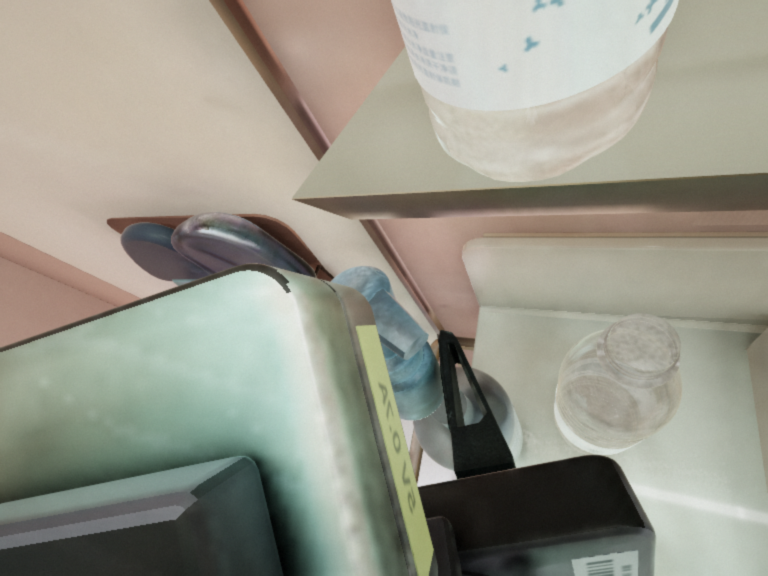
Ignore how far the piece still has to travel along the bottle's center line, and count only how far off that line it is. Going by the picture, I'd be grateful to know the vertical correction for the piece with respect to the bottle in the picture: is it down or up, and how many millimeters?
Up, 7.0 mm

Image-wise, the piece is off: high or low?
Low

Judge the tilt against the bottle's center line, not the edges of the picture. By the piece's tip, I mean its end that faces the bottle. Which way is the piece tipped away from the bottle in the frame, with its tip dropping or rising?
dropping

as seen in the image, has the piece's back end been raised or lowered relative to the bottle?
it's been raised.

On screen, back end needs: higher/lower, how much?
Lower, 14°
